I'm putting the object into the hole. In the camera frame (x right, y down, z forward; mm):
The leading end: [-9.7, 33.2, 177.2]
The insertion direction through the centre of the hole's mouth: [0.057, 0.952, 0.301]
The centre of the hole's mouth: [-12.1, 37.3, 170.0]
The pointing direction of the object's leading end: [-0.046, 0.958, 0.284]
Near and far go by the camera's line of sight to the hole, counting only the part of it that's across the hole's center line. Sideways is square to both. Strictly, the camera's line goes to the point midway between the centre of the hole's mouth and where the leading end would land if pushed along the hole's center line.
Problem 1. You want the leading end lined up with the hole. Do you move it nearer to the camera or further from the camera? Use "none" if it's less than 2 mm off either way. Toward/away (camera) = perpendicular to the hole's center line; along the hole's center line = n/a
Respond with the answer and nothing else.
nearer
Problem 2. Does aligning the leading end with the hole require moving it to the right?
no
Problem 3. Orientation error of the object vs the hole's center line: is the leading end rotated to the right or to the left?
left
